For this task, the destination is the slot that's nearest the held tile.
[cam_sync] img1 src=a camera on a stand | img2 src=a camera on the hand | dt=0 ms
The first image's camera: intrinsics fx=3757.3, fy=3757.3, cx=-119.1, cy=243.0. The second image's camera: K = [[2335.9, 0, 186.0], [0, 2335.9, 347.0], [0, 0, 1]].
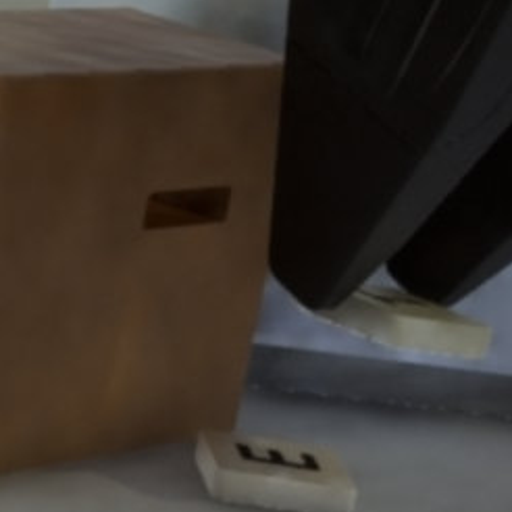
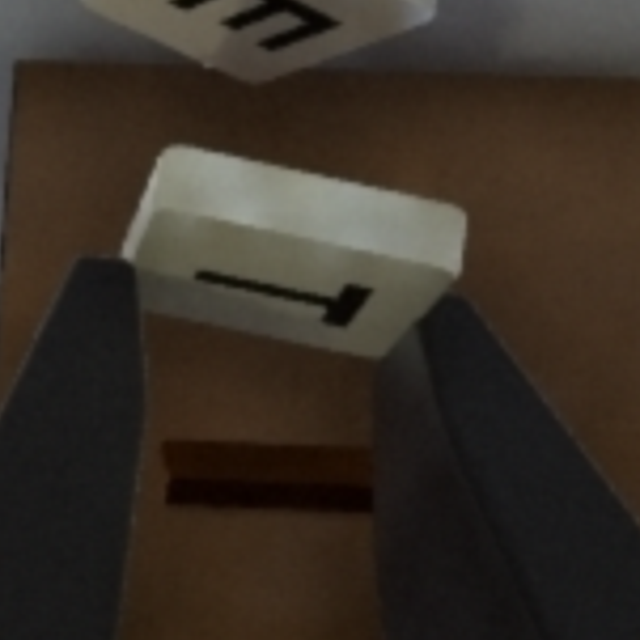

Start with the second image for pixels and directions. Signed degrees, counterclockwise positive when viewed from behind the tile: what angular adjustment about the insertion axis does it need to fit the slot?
+6
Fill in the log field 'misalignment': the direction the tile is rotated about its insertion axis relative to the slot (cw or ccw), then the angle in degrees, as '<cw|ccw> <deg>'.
cw 6
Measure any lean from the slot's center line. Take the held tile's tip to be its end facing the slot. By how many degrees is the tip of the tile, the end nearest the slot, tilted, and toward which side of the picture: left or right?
12° to the left
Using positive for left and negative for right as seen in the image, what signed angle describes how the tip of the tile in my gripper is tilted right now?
12°
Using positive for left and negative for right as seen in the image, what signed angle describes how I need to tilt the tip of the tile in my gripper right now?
-12°
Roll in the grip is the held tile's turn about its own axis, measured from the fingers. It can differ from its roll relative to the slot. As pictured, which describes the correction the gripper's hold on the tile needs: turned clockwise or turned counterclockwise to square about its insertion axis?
It needs to be turned counterclockwise.
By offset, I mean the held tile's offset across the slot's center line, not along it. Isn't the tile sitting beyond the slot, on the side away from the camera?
Yes
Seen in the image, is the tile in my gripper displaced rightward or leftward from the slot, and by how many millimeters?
Leftward, 1.9 mm
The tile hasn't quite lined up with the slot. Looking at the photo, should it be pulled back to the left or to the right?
It should be pulled back to the right.
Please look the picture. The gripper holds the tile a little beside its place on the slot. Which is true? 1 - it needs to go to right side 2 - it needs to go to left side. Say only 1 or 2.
1
